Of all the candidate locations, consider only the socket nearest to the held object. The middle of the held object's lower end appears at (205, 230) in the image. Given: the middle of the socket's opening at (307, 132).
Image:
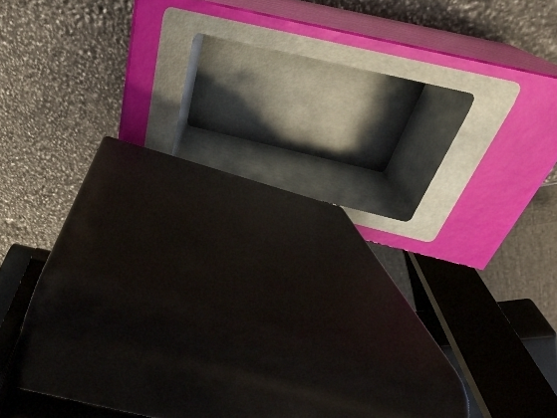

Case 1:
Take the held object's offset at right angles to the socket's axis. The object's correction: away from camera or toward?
Toward the camera.
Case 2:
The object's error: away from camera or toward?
Away from the camera.
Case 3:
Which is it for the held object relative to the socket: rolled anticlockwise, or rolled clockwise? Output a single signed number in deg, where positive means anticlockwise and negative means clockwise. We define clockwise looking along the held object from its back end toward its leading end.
-8
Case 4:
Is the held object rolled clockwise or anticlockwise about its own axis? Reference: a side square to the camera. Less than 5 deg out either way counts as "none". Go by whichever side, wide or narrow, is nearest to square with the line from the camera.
clockwise
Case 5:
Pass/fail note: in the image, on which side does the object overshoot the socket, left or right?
Left
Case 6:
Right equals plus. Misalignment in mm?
-27.2 mm
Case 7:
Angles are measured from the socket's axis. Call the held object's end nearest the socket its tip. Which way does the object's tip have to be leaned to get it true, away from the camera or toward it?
Toward
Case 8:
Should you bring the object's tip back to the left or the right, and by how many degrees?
The right, 11°
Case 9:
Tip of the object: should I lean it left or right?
Right.
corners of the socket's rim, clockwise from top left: (194, 31), (477, 94), (409, 222), (169, 163)
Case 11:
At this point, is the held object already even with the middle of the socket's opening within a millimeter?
no
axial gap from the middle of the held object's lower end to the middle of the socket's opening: 1.08 cm
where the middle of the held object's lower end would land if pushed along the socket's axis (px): (209, 208)
